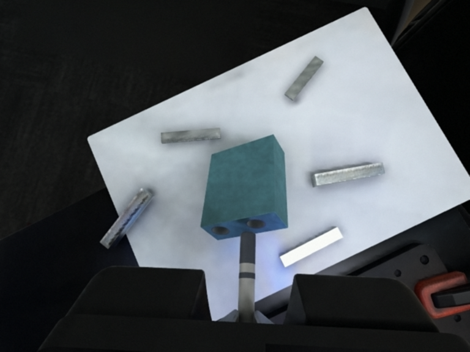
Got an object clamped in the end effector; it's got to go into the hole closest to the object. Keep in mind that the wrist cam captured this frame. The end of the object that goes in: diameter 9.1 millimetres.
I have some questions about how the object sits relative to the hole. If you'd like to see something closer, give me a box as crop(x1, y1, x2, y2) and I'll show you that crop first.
crop(210, 200, 310, 300)
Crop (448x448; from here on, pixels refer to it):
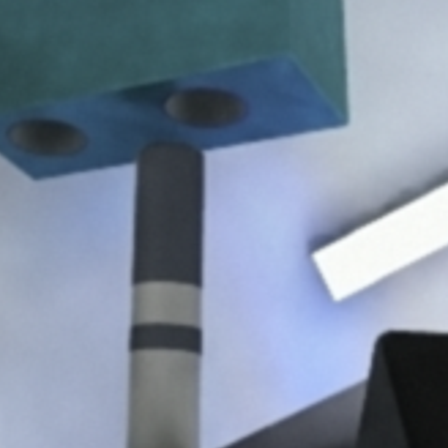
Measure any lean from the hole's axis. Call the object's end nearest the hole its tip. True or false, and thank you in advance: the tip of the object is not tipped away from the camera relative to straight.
True
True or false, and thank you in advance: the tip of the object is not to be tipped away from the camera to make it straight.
False
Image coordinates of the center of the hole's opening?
x=205, y=108
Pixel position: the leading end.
x=170, y=150
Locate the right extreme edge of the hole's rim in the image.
x=246, y=110
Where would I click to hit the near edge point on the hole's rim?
x=206, y=88
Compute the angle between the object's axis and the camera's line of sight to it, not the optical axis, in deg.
74°
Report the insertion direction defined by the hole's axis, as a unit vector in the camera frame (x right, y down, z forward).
[0.07, -0.80, 0.60]
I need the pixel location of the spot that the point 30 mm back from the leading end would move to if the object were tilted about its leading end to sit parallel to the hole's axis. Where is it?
x=160, y=378
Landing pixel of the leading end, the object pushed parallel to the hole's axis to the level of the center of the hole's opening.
x=172, y=106
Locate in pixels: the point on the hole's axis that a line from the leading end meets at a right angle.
x=204, y=152
